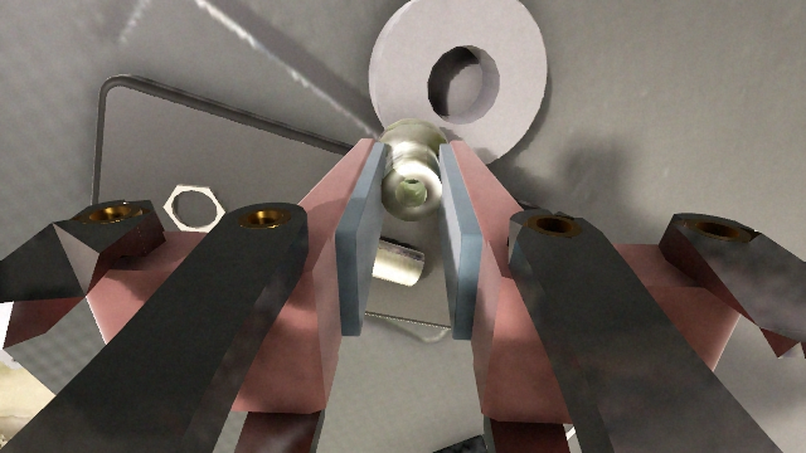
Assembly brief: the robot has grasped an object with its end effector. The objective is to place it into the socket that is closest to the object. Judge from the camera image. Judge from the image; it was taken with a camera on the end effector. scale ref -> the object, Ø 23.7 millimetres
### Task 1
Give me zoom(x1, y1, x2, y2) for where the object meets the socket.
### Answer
zoom(210, 20, 530, 340)
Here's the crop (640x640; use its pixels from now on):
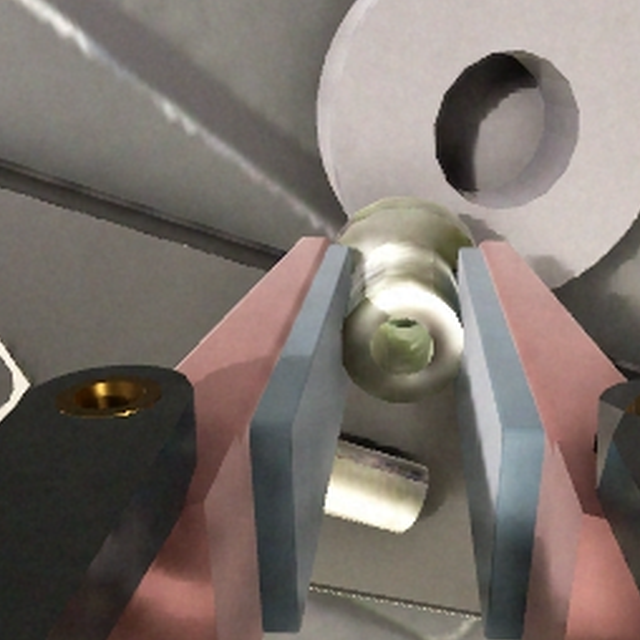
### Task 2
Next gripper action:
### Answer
Tilt the object's tail end 11° right and 4° up in the image, pivoting on its leading end. Shift the object 20 mm right and 19 mm up in the image. Then guide it straight in.
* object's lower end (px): [404, 272]
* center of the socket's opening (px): [507, 133]
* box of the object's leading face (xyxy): [329, 196, 480, 341]
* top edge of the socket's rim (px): [513, 48]
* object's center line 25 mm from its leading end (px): [403, 339]
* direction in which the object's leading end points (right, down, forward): [0.03, -0.50, 0.86]
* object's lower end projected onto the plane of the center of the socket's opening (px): [389, 250]
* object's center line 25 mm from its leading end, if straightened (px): [442, 326]
